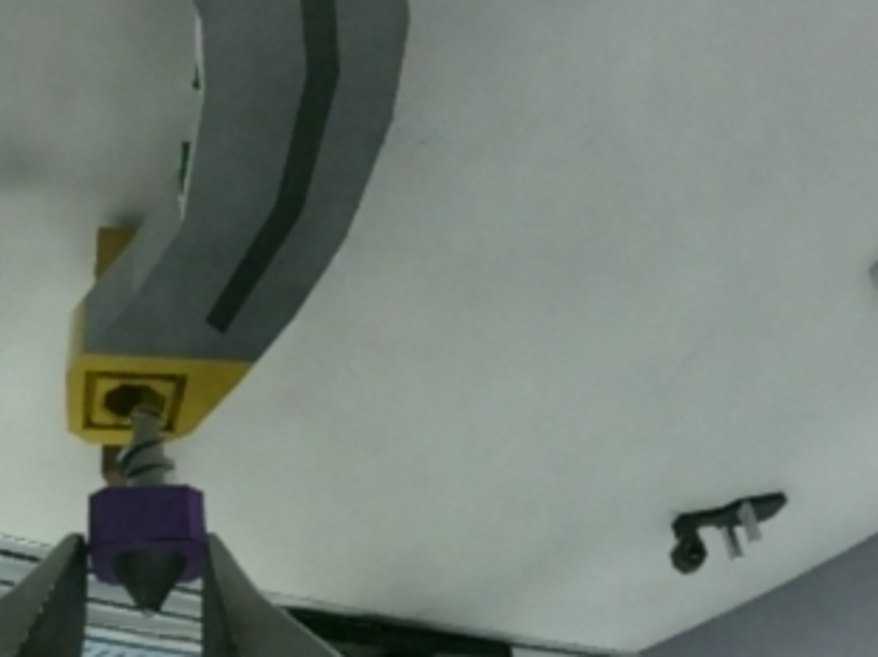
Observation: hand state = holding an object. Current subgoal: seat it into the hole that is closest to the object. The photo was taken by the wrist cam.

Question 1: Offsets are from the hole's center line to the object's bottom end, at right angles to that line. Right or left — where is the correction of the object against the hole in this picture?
Left
